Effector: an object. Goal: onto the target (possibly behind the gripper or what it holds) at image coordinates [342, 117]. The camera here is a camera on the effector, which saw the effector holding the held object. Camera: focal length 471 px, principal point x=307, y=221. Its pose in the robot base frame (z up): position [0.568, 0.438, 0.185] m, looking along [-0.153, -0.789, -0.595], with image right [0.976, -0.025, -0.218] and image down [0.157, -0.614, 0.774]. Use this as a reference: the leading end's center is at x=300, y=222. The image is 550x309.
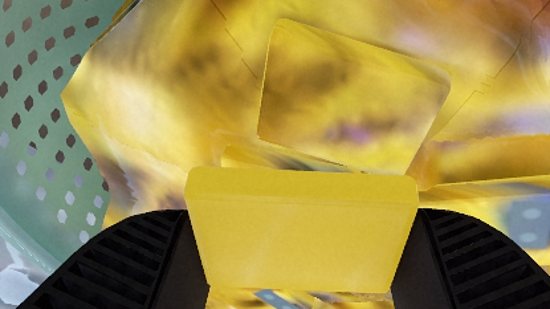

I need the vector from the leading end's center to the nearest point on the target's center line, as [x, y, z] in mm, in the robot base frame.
[3.0, 2.6, 0.0]

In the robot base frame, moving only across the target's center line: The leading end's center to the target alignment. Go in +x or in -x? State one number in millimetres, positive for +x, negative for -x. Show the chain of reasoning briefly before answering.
Move right ≈ 2.5 mm, along [0.98, -0.19, 0.00]
Move away from the camera ≈ -3.1 mm, along [-0.19, -0.98, 0.00]
x: 2.5 × 0.98 + -3.1 × -0.19 = 3.0 mm
Answer: 3.0

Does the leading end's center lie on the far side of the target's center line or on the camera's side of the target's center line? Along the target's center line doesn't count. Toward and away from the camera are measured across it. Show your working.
Leading end at x=300, y=222, target at x=342, y=117
Gap along the axis ≈ 30.4 mm
Pushed straight on, it lands at x=329, y=124
Its miss has a component of 10.2 px away from the camera
Scale that way ≈ 3.29 px/mm
Offset = 10.2 / 3.29 = 3.1 mm
Answer: far side

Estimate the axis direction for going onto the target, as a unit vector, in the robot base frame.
[0.00, 0.00, -1.00]

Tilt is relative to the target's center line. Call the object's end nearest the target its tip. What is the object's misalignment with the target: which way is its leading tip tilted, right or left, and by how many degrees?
Left, 11 degrees

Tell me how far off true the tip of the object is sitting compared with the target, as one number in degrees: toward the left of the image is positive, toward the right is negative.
11°

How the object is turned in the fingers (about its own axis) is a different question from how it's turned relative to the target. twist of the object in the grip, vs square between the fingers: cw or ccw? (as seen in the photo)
cw

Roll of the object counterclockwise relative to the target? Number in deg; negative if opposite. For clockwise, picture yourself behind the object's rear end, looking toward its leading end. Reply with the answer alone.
9

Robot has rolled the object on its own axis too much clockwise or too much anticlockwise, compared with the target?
anticlockwise

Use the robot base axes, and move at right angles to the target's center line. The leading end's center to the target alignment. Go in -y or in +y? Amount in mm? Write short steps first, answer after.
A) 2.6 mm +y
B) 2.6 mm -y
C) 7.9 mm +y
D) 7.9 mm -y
Move right ≈ 2.5 mm, along [0.98, -0.19, 0.00]
Move away from the camera ≈ -3.1 mm, along [-0.19, -0.98, 0.00]
y: 2.5 × -0.19 + -3.1 × -0.98 = 2.6 mm
Answer: A

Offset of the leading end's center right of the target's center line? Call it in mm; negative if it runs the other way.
-2.5

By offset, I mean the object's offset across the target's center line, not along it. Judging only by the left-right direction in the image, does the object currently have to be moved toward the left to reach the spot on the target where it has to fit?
No

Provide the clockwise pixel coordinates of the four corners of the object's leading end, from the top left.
x=187, y=161, x=418, y=172, x=387, y=269, x=211, y=261

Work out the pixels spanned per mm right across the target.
4.3

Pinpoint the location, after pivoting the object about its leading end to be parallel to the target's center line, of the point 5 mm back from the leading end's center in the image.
x=295, y=243

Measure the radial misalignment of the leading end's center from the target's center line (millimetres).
4.0 mm
